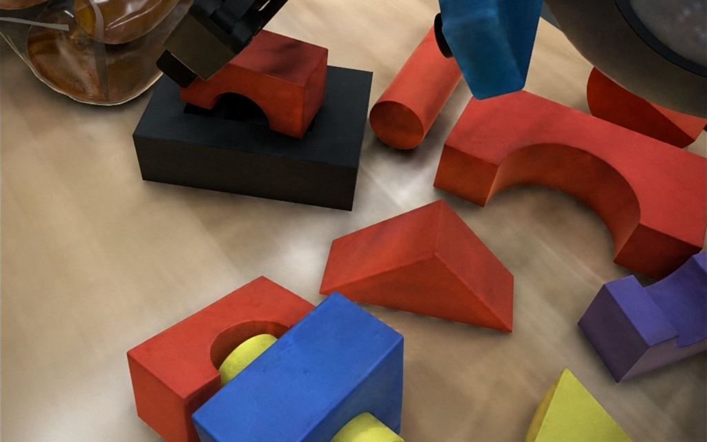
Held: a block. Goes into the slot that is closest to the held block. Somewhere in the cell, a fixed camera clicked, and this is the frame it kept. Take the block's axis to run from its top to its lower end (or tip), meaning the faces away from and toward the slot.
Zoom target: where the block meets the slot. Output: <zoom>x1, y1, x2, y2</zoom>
<zoom>80, 0, 360, 280</zoom>
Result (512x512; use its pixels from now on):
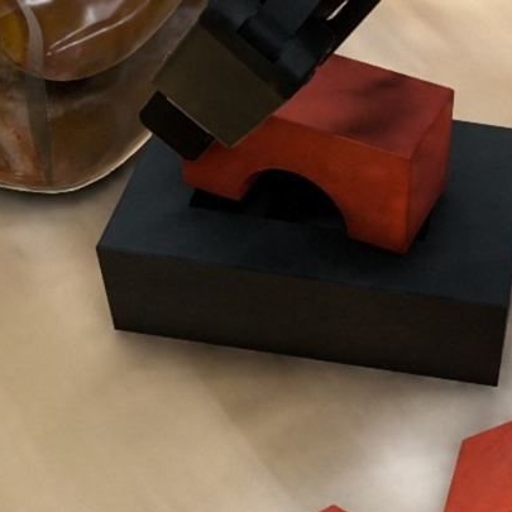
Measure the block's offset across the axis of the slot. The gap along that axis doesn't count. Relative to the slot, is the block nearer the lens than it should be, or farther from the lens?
Nearer
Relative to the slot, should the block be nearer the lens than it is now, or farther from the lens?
Farther
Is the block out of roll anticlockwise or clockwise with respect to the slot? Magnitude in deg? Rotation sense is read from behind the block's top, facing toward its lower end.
12 deg clockwise
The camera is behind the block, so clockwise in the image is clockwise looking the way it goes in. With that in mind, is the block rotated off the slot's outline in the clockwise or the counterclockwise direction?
It's rotated off in the clockwise direction.
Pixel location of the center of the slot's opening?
(318, 186)
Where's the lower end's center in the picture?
(317, 185)
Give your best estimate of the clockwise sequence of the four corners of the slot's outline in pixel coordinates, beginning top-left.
(219, 133), (442, 166), (424, 242), (187, 206)
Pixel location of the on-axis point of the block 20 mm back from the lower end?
(316, 135)
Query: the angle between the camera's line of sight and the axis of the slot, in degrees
50
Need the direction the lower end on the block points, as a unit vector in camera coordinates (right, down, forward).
[-0.10, 0.64, 0.76]
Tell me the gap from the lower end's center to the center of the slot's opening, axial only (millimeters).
2.6
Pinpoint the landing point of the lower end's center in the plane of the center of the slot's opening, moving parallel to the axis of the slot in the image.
(318, 191)
